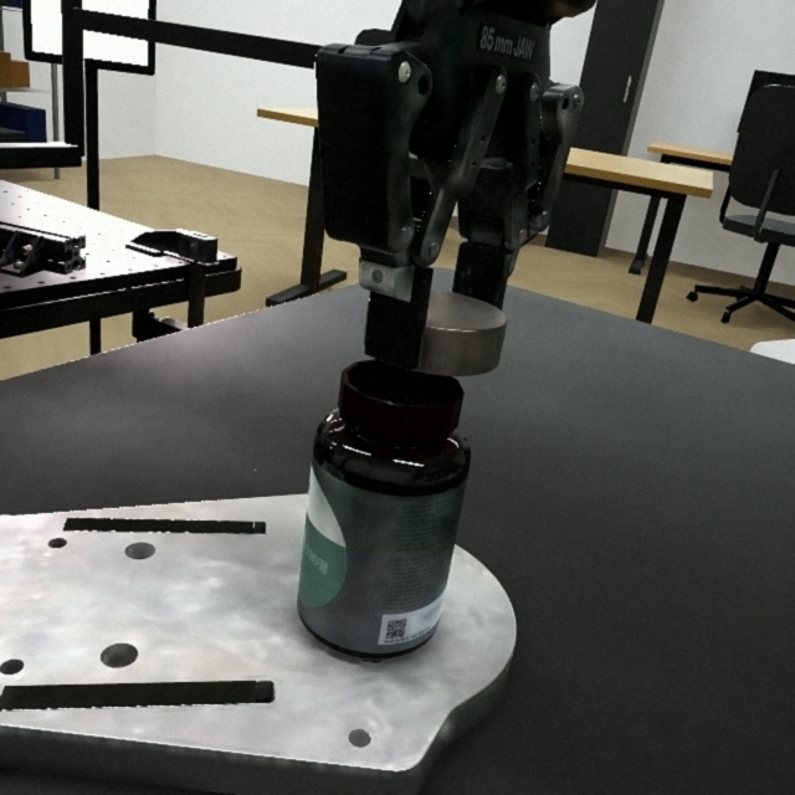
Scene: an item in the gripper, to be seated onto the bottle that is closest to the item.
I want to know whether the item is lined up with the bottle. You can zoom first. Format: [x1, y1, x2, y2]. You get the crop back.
[290, 240, 540, 490]
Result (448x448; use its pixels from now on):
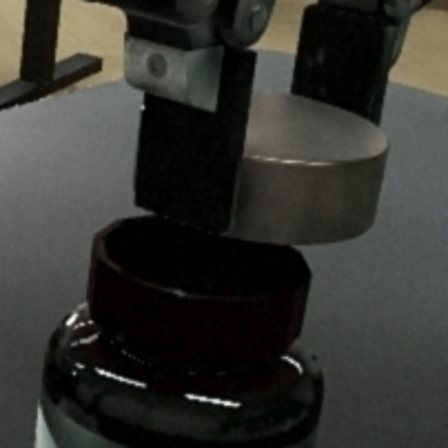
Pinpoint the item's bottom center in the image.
[253, 198]
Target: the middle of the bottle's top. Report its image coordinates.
[202, 254]
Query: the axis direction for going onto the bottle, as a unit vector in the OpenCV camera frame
[-0.14, 0.91, 0.39]
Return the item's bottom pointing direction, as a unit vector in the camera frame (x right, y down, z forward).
[-0.13, 0.91, 0.38]
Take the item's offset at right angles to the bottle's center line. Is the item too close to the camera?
No.
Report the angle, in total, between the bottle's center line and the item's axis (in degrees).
1
